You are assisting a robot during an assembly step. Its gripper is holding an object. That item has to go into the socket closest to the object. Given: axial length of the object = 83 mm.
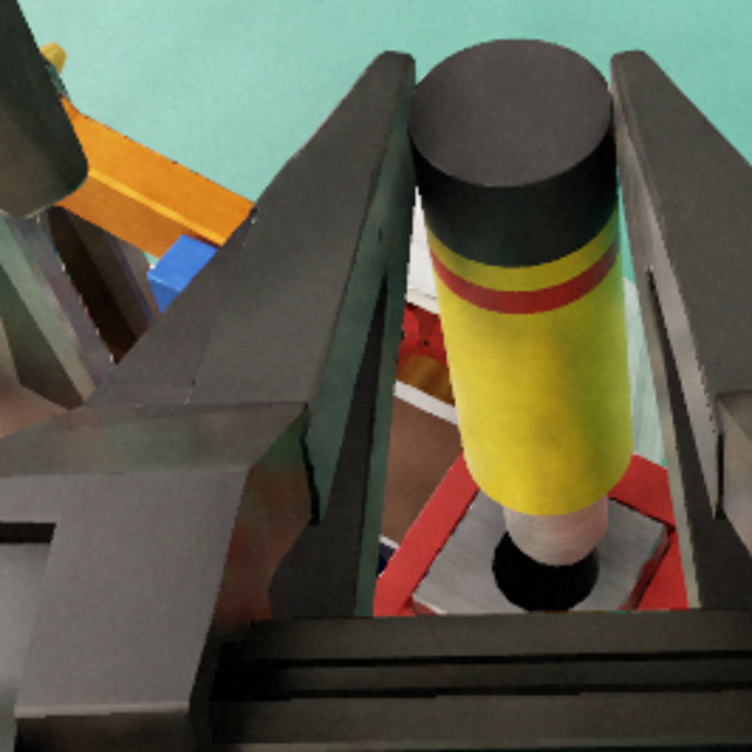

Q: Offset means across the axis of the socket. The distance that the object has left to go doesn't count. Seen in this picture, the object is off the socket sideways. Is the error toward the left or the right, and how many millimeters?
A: Toward the right, 2.3 mm
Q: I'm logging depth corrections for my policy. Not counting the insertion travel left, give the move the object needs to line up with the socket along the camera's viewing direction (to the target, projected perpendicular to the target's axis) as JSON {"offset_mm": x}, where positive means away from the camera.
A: {"offset_mm": -4.0}
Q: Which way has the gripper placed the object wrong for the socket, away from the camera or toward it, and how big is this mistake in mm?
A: Away from the camera, 4.0 mm.
